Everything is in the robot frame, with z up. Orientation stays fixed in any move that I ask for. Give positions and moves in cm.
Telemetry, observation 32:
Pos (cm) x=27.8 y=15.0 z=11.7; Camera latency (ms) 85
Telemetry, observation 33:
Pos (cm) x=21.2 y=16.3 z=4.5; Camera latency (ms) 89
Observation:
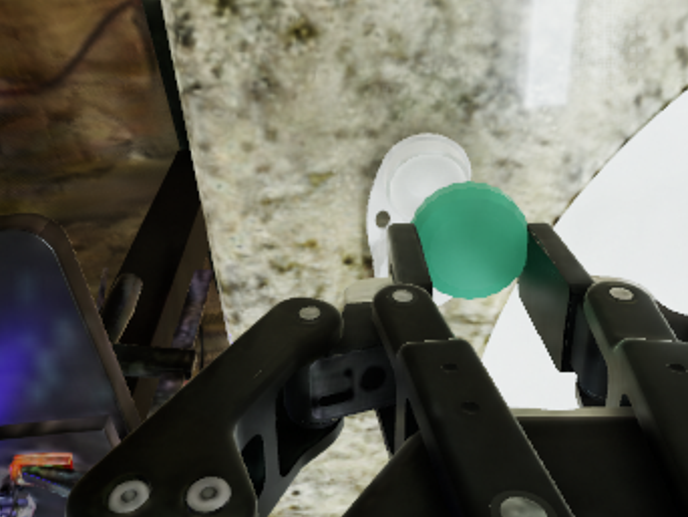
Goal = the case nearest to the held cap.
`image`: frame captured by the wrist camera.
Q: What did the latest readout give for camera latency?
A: 89 ms
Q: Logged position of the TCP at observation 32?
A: x=27.8 y=15.0 z=11.7
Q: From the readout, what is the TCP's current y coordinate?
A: 16.3 cm
